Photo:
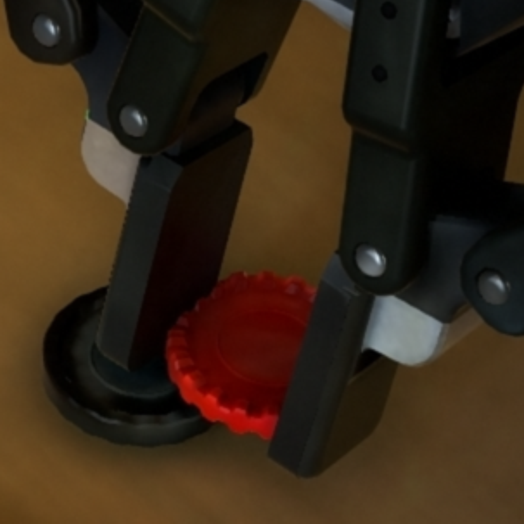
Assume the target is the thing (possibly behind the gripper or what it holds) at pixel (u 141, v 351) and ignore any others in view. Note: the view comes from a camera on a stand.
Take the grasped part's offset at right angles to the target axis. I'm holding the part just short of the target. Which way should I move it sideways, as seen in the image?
Left.
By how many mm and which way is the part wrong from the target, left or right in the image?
20 mm right
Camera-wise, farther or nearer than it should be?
Nearer
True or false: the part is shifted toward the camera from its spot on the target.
True
